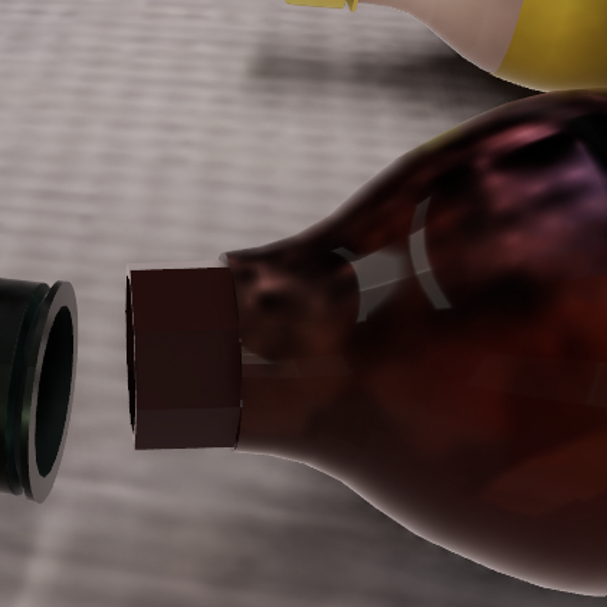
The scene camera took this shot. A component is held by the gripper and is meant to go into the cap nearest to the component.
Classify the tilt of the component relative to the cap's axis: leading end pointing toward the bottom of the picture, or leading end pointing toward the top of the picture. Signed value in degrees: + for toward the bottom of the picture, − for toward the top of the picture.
9
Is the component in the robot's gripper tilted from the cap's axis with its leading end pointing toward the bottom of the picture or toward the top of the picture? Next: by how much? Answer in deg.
9° down
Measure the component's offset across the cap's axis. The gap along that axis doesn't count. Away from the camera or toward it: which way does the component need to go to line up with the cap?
away
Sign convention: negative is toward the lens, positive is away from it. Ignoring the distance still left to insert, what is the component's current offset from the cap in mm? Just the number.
-6.5
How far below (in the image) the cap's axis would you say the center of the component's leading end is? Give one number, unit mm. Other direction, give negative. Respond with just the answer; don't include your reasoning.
-5.8
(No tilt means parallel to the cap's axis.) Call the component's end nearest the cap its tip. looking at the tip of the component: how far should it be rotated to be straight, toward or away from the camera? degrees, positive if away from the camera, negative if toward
+9°
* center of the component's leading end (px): (129, 354)
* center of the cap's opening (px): (55, 390)
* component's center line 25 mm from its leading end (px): (328, 347)
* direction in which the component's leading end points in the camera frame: [-1.00, 0.04, 0.03]
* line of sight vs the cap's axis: 79°
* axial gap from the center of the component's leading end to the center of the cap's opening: 10.1 mm
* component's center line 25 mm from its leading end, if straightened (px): (333, 378)
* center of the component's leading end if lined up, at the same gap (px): (130, 400)
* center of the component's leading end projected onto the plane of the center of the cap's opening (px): (51, 344)
